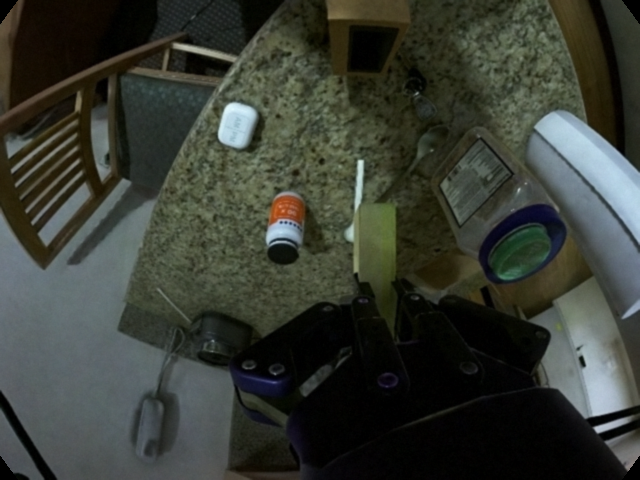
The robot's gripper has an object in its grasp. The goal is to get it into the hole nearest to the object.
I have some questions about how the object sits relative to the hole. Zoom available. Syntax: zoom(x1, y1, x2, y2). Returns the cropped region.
zoom(180, 0, 560, 380)
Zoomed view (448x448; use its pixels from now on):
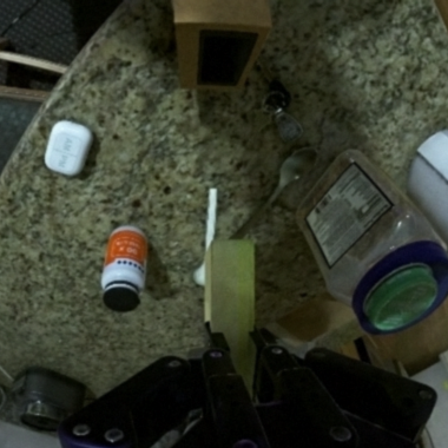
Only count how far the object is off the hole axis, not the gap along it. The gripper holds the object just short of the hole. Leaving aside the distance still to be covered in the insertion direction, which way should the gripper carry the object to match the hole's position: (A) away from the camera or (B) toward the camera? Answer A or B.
A
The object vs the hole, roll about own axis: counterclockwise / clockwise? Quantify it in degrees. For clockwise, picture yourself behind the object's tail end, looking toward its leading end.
0°
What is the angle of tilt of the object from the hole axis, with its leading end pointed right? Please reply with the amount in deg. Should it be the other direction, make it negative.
-3
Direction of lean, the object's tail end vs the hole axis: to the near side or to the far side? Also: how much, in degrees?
Near side, 16°
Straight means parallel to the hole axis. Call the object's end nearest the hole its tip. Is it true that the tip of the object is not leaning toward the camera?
Yes
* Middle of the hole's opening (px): [222, 62]
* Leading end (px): [225, 246]
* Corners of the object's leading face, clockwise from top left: [211, 238], [254, 238], [235, 252], [204, 253]
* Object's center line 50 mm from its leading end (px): [226, 331]
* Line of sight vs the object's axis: 83°
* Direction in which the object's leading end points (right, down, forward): [-0.01, -1.00, 0.02]
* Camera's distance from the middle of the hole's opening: 21.6 cm
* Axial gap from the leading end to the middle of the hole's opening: 119 mm
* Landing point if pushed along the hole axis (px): [221, 56]
